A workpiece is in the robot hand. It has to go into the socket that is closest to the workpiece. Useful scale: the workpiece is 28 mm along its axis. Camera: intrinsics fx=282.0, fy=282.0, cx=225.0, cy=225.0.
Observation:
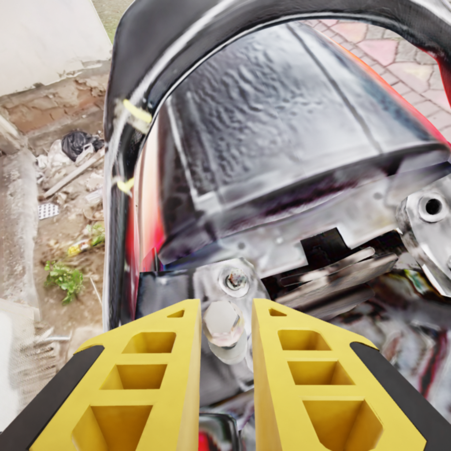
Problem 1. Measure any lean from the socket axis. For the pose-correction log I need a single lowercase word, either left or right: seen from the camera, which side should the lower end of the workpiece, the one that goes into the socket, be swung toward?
left
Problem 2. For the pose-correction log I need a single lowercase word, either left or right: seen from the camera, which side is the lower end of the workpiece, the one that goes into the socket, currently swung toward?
right
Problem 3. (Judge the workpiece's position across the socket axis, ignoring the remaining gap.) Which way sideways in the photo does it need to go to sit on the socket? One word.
left
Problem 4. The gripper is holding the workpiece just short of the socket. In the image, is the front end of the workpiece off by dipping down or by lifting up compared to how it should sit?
down
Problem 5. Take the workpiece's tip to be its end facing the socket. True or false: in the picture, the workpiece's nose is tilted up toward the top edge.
False
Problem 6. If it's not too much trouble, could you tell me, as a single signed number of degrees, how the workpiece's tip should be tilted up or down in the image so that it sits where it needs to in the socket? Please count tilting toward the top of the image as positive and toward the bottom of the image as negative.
+3.0°
